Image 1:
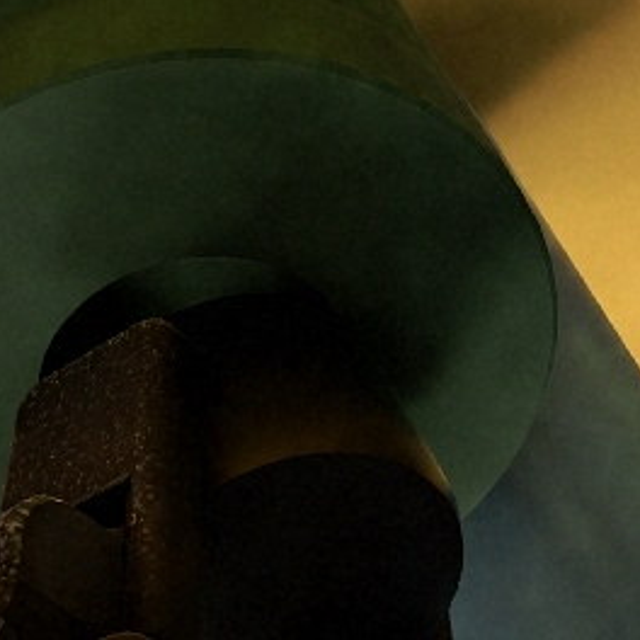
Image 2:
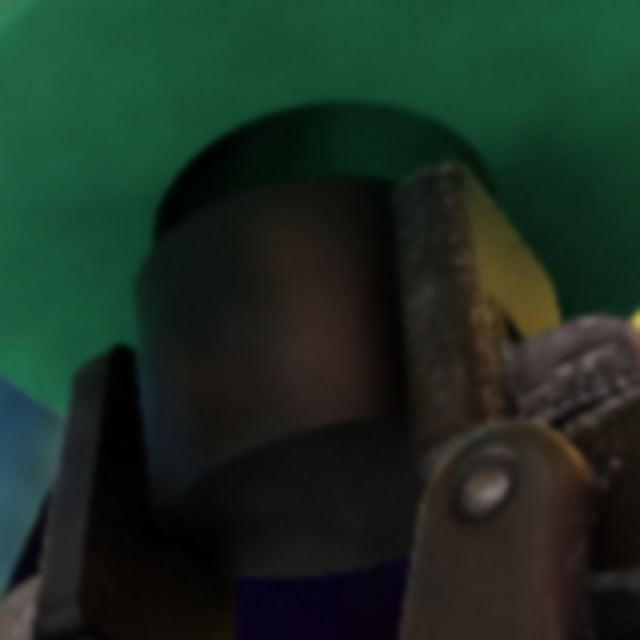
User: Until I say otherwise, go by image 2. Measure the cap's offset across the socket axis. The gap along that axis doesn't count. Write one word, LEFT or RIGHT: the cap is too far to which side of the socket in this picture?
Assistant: LEFT
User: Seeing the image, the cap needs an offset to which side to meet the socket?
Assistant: The right
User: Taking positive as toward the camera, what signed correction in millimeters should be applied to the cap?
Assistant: +3.0 mm
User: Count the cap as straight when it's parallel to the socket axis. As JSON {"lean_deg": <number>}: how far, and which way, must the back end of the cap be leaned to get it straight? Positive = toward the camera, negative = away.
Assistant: {"lean_deg": 7.6}
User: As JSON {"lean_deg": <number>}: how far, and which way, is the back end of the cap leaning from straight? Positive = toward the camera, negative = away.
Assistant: {"lean_deg": -7.6}
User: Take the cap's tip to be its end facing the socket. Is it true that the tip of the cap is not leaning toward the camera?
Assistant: No
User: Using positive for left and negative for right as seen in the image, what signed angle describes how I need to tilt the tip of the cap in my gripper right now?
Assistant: -3.3°
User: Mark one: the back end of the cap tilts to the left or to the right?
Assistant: right
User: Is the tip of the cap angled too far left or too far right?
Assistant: Too far left
